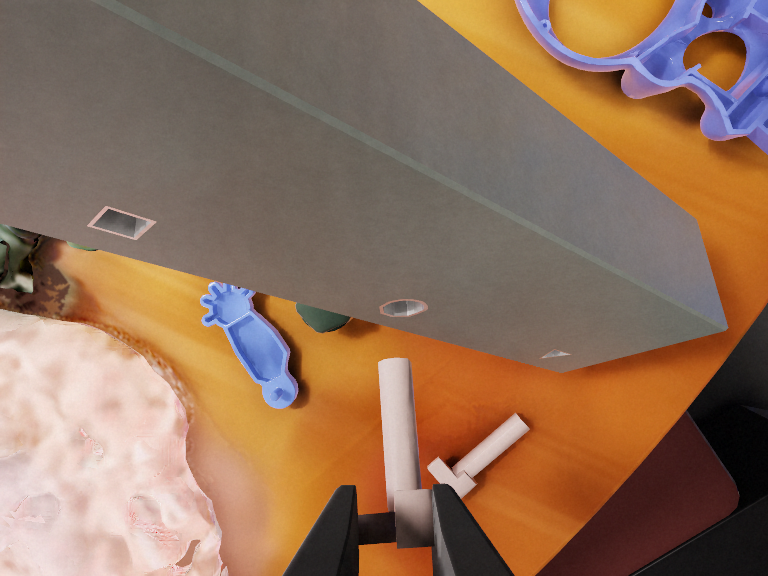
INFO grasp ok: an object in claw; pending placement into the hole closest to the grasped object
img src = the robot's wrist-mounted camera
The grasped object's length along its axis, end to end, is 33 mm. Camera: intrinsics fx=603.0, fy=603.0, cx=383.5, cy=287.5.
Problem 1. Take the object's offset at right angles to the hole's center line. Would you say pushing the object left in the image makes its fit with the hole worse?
Yes
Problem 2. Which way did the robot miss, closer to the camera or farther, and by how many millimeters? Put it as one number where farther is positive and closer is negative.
+4 mm
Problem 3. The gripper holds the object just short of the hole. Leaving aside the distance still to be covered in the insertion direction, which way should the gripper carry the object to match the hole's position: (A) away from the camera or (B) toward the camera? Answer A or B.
B
